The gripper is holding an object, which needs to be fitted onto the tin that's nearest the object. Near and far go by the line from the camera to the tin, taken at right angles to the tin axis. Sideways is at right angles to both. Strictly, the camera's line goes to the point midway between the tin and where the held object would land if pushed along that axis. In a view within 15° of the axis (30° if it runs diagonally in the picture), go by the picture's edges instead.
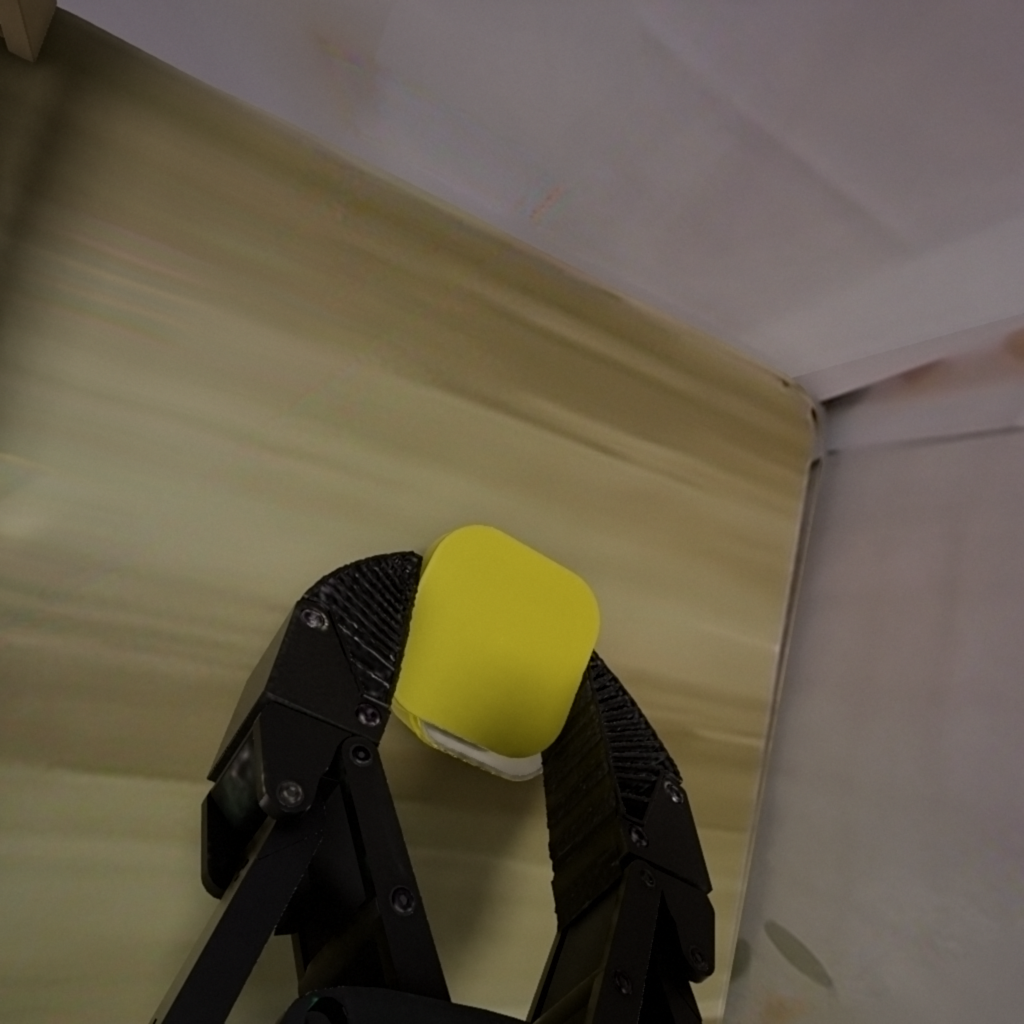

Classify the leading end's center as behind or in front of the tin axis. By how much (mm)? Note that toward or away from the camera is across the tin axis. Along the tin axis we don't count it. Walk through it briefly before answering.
Leading end at x=486, y=639, tin at x=510, y=685
Gap along the axis ≈ 15.8 mm
Pushed straight on, it lands at x=466, y=631
Its miss has a component of 61.3 px toward the viewer
Scale that way ≈ 2.85 px/mm
Offset = 61.3 / 2.85 = 21.5 mm
So: In front, 21.5 mm
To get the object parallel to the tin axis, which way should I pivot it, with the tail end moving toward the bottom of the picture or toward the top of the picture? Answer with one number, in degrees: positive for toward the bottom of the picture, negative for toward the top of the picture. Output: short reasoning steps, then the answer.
Leading end at x=486, y=639
10 mm back along its center line: x=499, y=639
If it were straight, that would be at x=501, y=644
The difference has a component of 3.9 px toward the top of the picture
At about 3.69 px/mm, that's 3.9 / 3.69 = 1.1 mm
Its tail end leans asin(1.1 / 10) = 6° that way, so its leading end points toward the bottom of the picture
So: 6
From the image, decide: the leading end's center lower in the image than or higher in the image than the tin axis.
Higher
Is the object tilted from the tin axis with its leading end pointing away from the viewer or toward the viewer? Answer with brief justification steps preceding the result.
Leading end at x=486, y=639
10 mm back along its center line: x=499, y=639
If it were straight, that would be at x=501, y=644
The difference has a component of 3.1 px toward the viewer
At about 3.26 px/mm, that's 3.1 / 3.26 = 1.0 mm
Its tail end leans asin(1.0 / 10) = 6° that way, so its leading end points away from the viewer
So: Away
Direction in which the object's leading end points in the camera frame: [-0.39, 0.17, 0.90]
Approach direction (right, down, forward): [-0.43, 0.03, 0.90]
